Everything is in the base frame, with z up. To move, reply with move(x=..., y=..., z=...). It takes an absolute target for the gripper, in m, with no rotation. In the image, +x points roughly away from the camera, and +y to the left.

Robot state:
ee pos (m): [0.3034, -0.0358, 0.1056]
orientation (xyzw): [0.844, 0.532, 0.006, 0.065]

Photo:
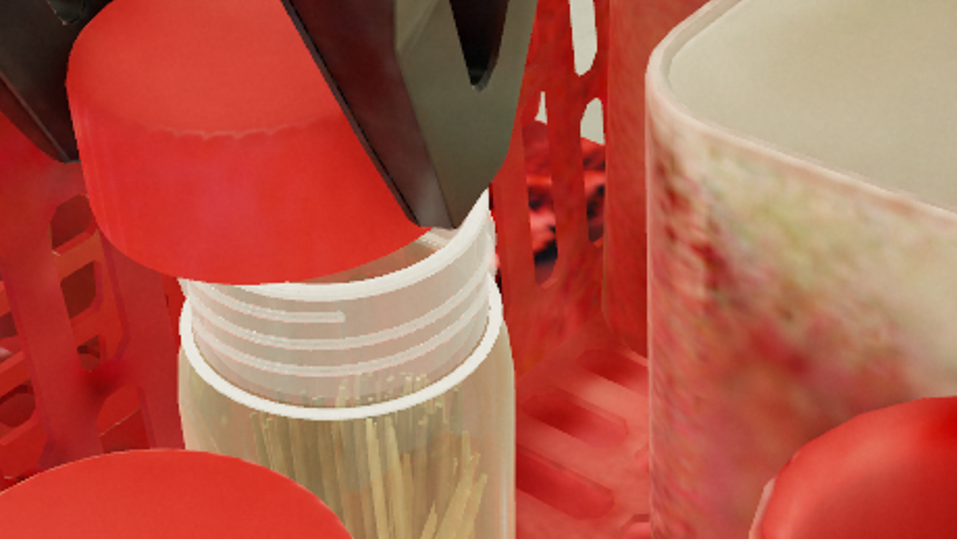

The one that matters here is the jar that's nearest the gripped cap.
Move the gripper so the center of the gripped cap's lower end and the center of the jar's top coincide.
move(x=0.3033, y=-0.0406, z=0.1017)
